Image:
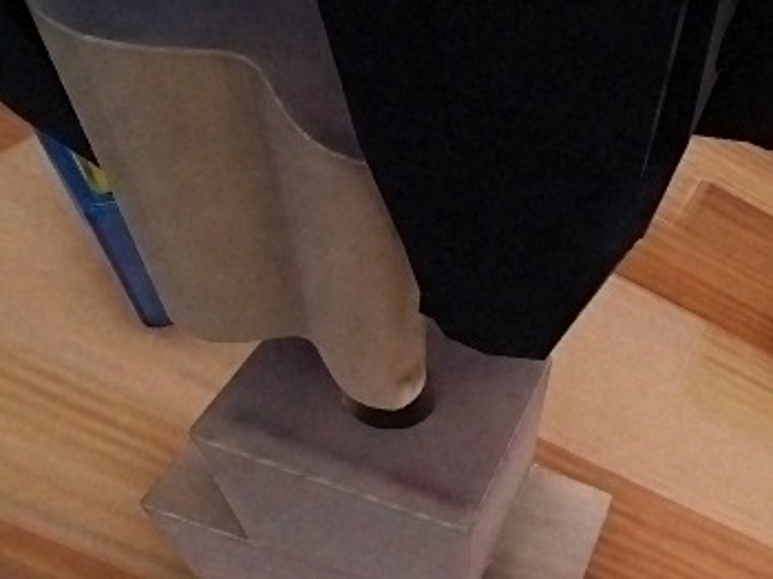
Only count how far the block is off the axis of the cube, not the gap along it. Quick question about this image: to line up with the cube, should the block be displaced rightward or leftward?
It should be displaced rightward.
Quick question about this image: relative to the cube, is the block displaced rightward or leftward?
It's displaced leftward.
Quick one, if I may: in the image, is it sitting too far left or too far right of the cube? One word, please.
left
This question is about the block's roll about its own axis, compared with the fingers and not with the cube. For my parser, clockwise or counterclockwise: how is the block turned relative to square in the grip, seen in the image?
counterclockwise
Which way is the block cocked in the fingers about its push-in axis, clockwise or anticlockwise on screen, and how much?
anticlockwise, 1.8°
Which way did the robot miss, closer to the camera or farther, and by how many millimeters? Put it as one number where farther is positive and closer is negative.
+4.8 mm
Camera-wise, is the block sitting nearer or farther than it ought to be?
farther
